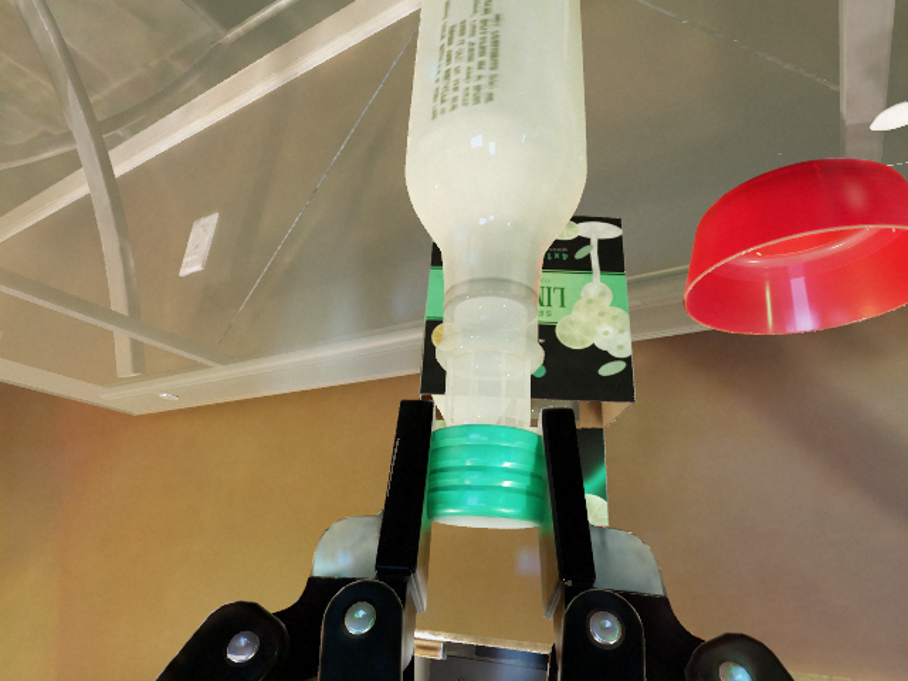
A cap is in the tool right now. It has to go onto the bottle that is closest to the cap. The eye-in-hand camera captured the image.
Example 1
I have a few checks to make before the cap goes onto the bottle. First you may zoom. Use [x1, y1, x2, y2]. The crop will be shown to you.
[410, 380, 580, 550]
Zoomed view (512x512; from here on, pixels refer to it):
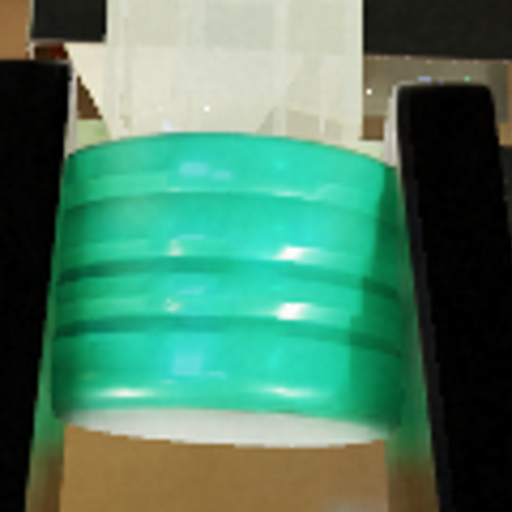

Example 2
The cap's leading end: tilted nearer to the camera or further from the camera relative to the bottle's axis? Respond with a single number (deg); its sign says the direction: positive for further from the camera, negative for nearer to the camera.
1.2

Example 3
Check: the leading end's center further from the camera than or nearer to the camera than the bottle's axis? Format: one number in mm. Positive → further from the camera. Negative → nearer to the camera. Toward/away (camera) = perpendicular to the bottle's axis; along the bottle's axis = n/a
-3.1
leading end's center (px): (230, 174)
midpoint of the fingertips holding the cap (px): (230, 146)
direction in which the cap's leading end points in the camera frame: [0.06, -0.92, 0.39]
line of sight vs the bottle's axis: 76.3°
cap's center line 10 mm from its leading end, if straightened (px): (225, 315)
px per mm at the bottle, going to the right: 13.4
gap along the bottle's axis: 3.9 mm
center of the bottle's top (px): (232, 131)
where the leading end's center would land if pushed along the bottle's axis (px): (232, 121)
